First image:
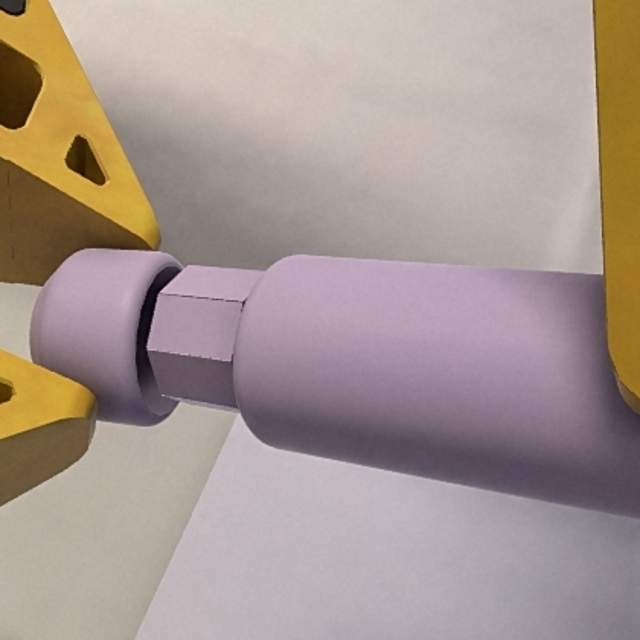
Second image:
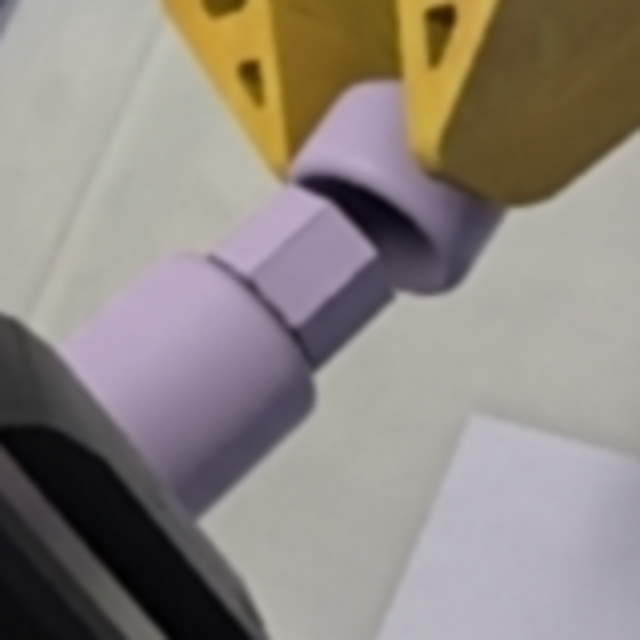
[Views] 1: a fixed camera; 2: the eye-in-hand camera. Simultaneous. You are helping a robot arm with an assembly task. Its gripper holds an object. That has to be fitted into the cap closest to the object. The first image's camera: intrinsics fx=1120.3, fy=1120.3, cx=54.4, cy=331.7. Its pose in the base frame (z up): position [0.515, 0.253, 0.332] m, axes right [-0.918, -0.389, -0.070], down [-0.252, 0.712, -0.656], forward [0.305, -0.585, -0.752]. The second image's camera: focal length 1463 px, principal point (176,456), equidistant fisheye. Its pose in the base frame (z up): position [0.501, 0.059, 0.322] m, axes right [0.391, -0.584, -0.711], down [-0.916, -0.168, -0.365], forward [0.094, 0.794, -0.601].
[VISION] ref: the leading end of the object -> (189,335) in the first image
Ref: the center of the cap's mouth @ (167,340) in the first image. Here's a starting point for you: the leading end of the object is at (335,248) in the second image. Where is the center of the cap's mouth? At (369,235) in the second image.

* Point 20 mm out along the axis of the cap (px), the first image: (329,355)
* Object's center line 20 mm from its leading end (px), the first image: (343,355)
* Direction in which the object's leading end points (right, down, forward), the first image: [-0.74, -0.10, 0.66]
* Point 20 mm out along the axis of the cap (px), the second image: (266,386)
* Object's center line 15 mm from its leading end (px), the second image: (230,343)
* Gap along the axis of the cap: 3.7 mm
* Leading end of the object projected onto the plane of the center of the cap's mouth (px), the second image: (354,221)
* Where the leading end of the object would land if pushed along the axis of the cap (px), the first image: (161,333)

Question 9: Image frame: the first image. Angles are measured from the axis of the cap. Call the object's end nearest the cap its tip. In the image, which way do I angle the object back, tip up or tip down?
Tip down

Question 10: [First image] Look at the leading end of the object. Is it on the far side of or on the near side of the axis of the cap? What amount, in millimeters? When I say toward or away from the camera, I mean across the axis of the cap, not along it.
2.0 mm to the near side

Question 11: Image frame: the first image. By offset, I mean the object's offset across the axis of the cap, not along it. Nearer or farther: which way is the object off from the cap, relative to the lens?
Nearer

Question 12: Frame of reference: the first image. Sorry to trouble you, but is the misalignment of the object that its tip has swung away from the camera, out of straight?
Yes

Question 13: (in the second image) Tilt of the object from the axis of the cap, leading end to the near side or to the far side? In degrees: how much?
3° to the near side
